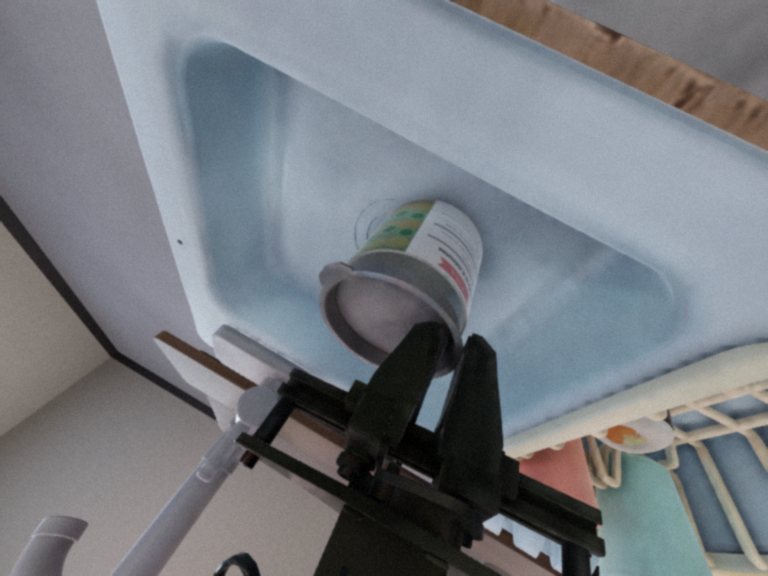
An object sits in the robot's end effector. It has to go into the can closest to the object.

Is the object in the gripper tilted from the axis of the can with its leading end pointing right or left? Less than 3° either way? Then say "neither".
neither

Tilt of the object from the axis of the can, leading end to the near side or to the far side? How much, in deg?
3.3° to the near side
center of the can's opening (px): (397, 307)
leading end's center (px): (394, 315)
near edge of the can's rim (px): (422, 260)
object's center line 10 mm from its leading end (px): (385, 332)
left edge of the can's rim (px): (341, 278)
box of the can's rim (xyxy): [340, 251, 462, 352]
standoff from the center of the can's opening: 4.8 mm
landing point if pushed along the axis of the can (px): (397, 309)
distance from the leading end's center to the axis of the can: 0.8 mm
